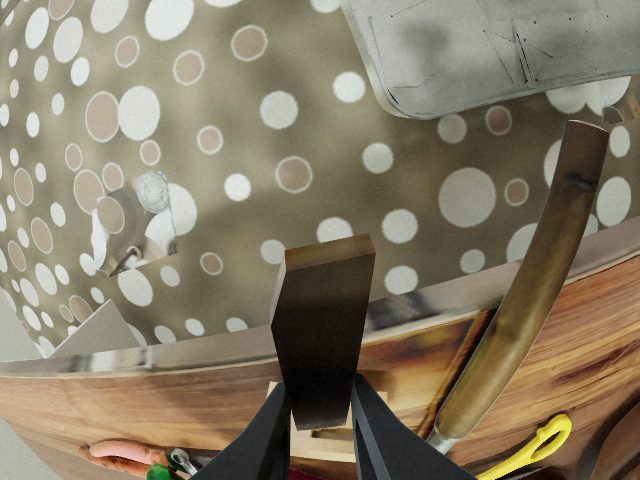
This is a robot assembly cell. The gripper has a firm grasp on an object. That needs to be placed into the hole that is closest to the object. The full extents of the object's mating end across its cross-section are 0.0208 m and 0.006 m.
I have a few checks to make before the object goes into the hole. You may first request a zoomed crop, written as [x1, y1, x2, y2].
[250, 310, 420, 480]
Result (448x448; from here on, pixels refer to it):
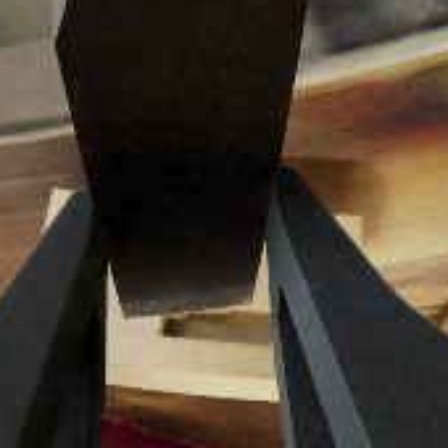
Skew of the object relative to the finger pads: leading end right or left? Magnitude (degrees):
left, 0.6°
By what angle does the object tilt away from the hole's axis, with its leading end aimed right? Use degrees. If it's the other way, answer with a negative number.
-1.3
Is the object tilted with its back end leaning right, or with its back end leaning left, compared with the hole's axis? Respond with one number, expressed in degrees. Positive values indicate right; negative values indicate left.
1.3
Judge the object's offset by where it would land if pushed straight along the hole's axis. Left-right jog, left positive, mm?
-5.1 mm
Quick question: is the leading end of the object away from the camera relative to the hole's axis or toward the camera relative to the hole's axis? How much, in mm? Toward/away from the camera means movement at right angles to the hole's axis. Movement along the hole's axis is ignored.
toward, 5.2 mm
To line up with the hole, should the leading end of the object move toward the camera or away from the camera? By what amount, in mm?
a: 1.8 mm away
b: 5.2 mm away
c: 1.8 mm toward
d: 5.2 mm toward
b
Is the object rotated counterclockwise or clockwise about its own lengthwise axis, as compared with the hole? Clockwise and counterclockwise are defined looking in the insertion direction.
counterclockwise
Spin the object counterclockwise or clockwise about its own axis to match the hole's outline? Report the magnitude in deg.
clockwise, 14.7°
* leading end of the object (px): (185, 296)
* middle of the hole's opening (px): (215, 324)
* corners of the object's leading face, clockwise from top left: (120, 286), (245, 271), (252, 303), (123, 319)
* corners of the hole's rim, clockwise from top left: (162, 303), (272, 312), (270, 345), (157, 335)
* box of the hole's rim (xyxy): [157, 303, 272, 345]
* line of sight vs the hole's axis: 17.2°
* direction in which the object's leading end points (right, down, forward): [0.01, 0.77, 0.64]
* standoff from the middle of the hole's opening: 34.2 mm
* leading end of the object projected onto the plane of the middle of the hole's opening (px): (190, 350)
